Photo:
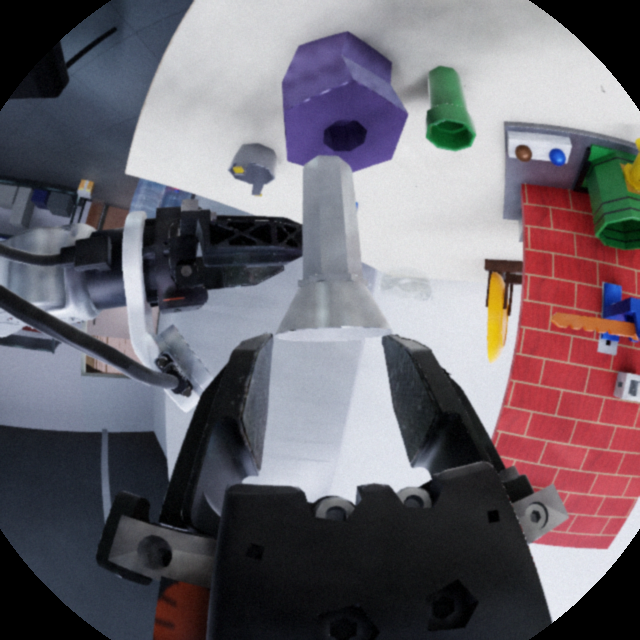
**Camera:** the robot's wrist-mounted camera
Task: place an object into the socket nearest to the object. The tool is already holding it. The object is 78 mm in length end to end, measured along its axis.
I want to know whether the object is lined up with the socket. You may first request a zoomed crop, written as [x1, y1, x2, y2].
[200, 70, 460, 330]
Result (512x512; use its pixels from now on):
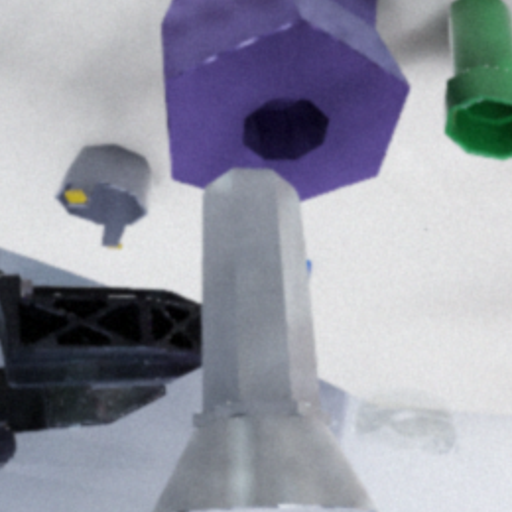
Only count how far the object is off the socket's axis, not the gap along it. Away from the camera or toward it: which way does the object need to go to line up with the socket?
away
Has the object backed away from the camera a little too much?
No
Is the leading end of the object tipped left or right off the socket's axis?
Right
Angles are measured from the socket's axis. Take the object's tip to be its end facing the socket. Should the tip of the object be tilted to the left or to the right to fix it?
The tip should be tilted to the left.
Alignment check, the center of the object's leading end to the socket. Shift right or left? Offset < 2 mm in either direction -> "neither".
Right
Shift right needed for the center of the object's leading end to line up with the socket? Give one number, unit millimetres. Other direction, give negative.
13
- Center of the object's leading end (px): (249, 196)
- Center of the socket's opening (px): (285, 130)
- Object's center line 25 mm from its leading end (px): (253, 279)
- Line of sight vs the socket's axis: 41°
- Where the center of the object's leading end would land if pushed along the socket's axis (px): (236, 128)
